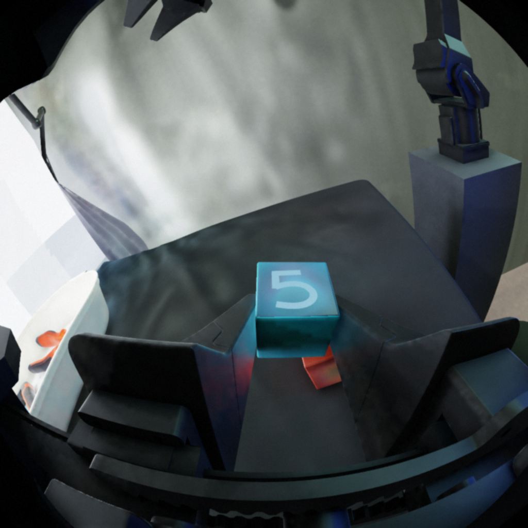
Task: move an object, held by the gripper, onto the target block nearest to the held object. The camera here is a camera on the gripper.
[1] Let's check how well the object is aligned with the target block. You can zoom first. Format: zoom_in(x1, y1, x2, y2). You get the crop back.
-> zoom_in(210, 250, 410, 450)
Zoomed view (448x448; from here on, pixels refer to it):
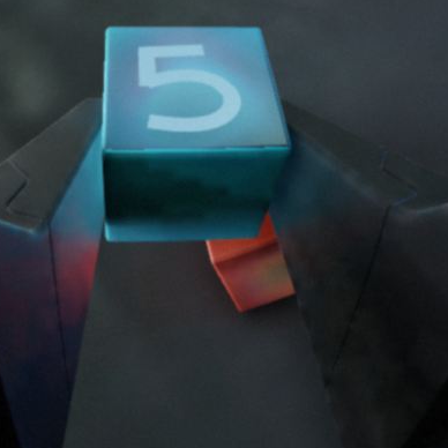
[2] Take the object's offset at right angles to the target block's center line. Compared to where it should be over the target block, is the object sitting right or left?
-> left
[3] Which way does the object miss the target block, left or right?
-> left
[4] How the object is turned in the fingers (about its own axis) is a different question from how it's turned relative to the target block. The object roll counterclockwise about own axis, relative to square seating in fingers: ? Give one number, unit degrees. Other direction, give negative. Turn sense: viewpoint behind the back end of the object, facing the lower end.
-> 0
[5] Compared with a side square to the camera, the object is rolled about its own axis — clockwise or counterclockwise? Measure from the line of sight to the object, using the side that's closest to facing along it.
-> counterclockwise
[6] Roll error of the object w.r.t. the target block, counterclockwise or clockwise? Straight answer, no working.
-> clockwise
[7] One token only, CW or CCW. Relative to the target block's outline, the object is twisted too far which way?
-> CW
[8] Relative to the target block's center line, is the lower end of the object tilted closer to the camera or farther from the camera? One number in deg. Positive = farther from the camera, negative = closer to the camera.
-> 8
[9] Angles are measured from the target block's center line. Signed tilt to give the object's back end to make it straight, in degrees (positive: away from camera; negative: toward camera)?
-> +8°
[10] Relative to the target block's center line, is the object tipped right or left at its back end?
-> right
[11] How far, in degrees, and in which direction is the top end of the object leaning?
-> 20° to the right
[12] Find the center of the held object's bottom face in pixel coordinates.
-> (178, 180)
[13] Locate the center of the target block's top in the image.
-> (259, 186)
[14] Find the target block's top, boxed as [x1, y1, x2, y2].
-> [184, 117, 346, 263]
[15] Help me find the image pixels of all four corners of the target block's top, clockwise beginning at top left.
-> (184, 160), (300, 117), (346, 214), (210, 263)
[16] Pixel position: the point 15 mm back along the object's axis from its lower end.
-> (184, 135)
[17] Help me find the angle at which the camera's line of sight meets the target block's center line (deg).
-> 36
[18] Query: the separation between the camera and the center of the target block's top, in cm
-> 12.8 cm
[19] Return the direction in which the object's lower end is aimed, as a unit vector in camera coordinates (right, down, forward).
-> [0.00, 0.76, 0.65]
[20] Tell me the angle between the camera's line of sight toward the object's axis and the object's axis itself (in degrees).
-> 35
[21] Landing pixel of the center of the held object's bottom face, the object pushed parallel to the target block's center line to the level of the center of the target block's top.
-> (194, 211)
